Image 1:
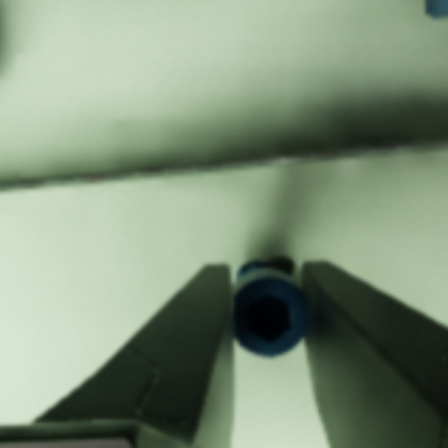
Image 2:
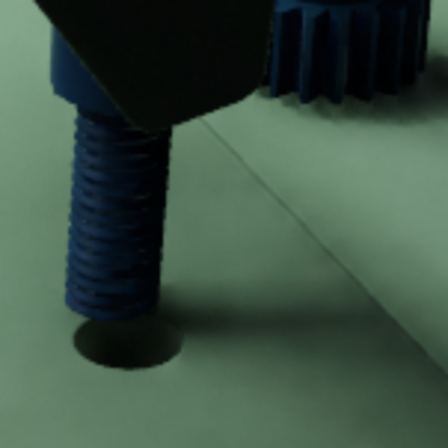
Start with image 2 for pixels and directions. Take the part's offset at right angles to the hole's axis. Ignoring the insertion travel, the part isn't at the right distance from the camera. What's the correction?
Bring it closer to the camera.
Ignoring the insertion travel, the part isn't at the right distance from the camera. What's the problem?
It's too far from the camera.
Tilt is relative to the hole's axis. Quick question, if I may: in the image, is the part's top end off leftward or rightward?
It is off 1.8° rightward.
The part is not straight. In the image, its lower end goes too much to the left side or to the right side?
left
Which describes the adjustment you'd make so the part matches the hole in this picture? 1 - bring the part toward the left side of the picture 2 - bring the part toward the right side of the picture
2
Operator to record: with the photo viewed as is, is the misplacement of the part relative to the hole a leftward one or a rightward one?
Leftward
